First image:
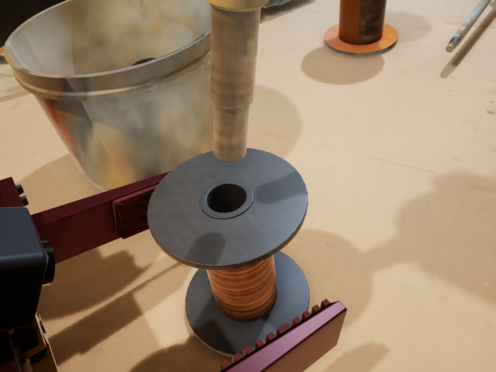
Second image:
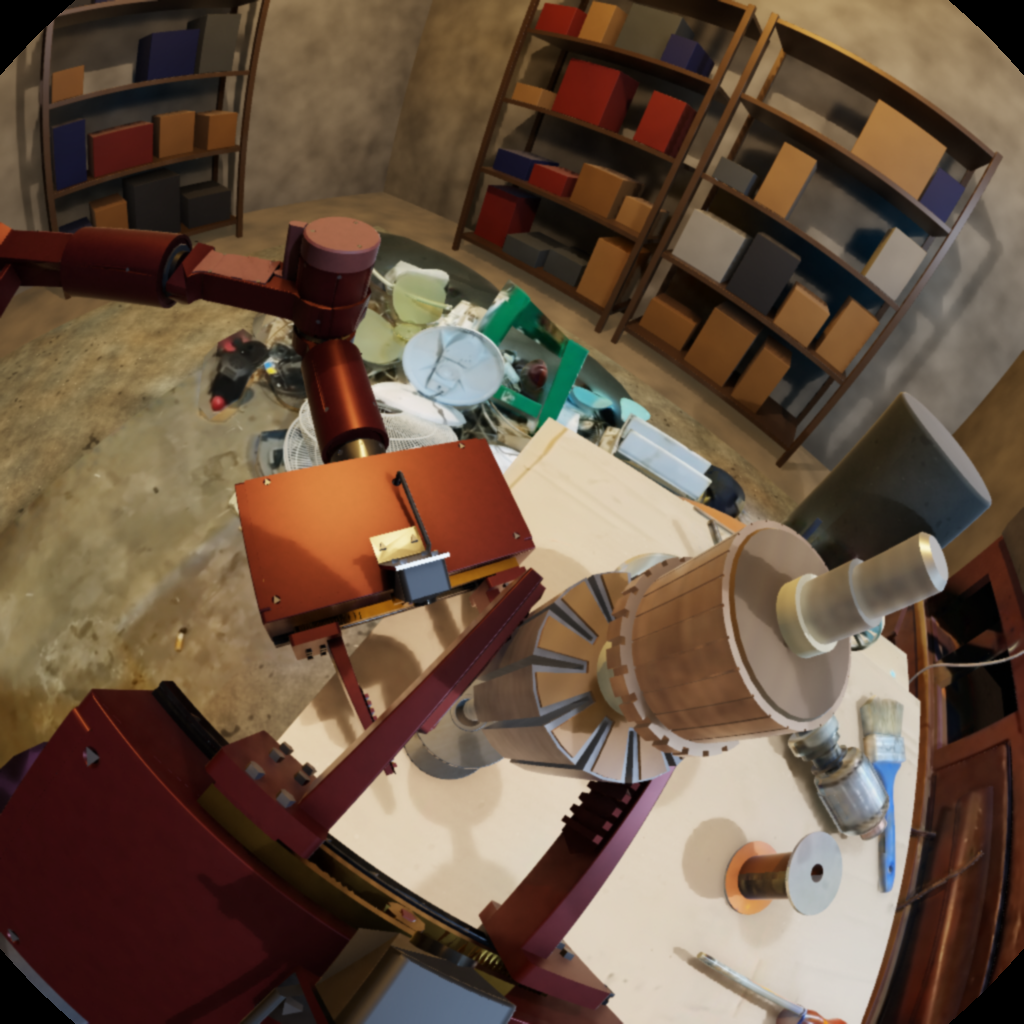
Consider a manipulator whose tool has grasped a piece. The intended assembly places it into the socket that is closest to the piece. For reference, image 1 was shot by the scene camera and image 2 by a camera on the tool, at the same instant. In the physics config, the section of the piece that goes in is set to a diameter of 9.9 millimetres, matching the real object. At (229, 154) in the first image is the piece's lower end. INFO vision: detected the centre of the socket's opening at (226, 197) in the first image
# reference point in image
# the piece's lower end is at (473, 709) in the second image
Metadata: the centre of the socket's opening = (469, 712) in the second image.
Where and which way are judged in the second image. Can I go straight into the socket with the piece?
No. Tilt the piece's top 4 deg to the left and 10 deg toward the top of the picture, pivoting on its lower end. Shift the piece 2.6 mm to the right and 3.9 mm toward the top of the picture. Then guide it straight in.
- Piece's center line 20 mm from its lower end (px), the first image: (232, 94)
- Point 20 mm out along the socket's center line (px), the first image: (216, 153)
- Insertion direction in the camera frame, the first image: [0.11, 0.71, 0.70]
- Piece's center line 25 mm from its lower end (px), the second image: (491, 706)
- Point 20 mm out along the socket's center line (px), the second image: (479, 702)
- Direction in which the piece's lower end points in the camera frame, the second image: [-0.35, 0.44, 0.83]
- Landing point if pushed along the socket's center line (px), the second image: (464, 719)
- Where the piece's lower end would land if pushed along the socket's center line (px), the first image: (238, 201)
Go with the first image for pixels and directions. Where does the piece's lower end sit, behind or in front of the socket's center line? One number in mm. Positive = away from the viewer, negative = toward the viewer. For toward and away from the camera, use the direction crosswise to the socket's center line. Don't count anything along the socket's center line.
-2.8
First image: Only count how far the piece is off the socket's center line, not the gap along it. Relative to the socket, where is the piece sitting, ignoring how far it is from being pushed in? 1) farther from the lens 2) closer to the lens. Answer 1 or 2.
2
